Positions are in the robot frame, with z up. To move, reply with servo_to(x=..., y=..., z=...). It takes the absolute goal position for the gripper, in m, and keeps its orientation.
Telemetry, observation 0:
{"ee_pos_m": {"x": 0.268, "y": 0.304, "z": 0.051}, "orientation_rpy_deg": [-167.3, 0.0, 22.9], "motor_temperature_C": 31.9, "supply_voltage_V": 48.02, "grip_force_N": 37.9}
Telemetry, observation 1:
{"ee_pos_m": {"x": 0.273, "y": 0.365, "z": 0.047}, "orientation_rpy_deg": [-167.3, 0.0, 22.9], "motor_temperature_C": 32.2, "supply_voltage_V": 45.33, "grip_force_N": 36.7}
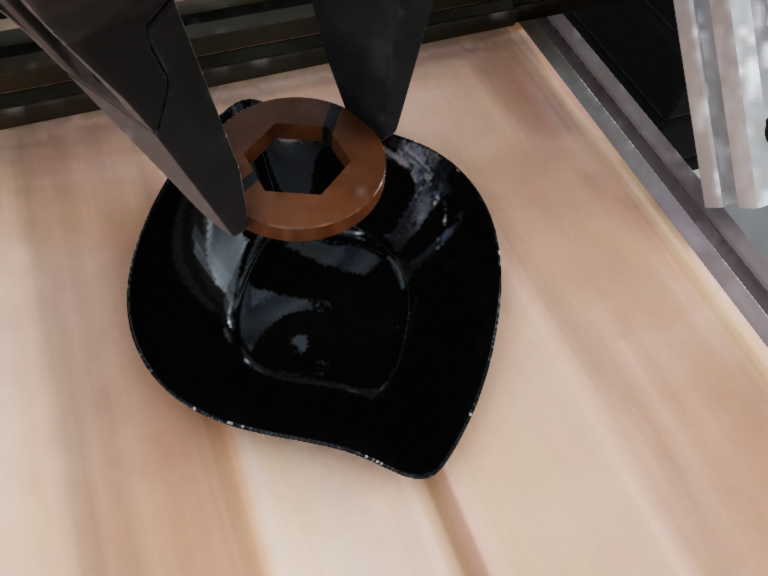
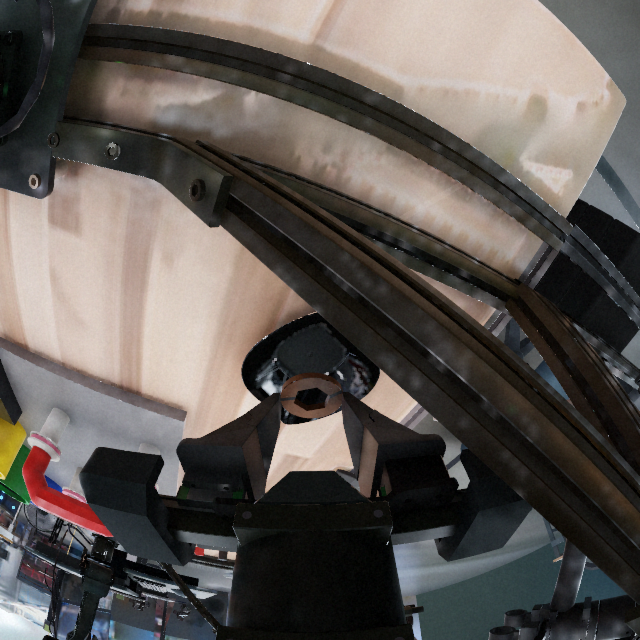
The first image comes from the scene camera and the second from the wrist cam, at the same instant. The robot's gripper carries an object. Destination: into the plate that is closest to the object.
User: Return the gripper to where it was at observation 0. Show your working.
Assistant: Now at {"x": 0.273, "y": 0.365, "z": 0.047}
Move by {"x": -0.005, "y": -0.061, "z": 0.004}
x: 0.273 - 0.005 = 0.268
y: 0.365 - 0.061 = 0.304
z: 0.047 + 0.004 = 0.051
Answer: servo_to(x=0.268, y=0.304, z=0.051)
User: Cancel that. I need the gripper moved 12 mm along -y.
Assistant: servo_to(x=0.273, y=0.353, z=0.047)
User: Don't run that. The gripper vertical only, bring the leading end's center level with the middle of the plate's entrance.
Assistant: servo_to(x=0.273, y=0.365, z=0.025)
